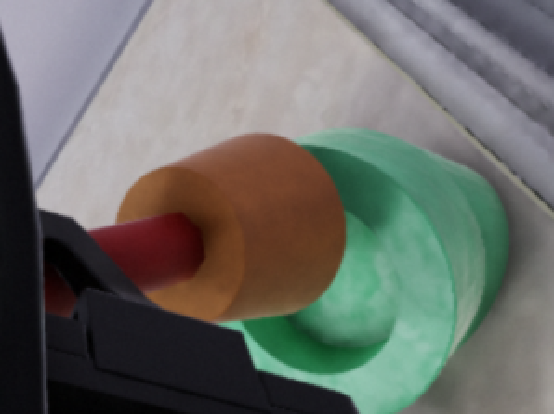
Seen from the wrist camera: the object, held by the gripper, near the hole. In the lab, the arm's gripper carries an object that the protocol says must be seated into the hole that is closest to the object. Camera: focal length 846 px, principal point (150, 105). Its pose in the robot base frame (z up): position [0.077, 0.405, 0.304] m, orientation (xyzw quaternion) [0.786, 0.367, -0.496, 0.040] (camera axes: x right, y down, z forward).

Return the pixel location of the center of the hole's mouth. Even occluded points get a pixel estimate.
(308, 286)

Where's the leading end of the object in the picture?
(260, 223)

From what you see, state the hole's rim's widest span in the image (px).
187

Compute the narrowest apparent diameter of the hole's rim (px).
159

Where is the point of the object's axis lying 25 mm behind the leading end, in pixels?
(223, 233)

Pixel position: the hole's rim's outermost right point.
(398, 303)

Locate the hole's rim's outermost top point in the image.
(310, 197)

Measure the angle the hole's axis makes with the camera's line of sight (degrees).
28

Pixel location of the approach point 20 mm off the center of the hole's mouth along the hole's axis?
(287, 302)

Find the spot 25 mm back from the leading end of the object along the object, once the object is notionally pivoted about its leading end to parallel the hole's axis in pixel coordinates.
(228, 240)

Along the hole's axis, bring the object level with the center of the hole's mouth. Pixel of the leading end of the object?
(288, 209)

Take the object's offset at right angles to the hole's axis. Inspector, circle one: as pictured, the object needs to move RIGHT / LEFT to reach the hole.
Right

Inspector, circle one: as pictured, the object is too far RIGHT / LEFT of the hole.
Left

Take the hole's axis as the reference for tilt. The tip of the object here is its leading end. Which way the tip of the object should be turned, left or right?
It should be turned to the left.

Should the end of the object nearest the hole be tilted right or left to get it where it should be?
left

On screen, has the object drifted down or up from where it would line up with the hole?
Up

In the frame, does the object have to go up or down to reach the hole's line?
It has to go down in the frame.

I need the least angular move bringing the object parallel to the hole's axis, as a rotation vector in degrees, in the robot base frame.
[0, 7, 0]

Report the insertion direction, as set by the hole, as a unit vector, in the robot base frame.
[-0.57, 0.00, -0.82]

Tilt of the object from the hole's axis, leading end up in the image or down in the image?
Down

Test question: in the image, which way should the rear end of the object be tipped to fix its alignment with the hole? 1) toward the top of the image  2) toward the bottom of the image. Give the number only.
2

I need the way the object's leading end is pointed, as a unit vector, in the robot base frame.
[-0.47, -0.01, -0.88]

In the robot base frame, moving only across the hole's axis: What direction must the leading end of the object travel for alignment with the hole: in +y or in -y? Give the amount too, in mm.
17 mm -y

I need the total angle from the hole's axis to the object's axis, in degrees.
7
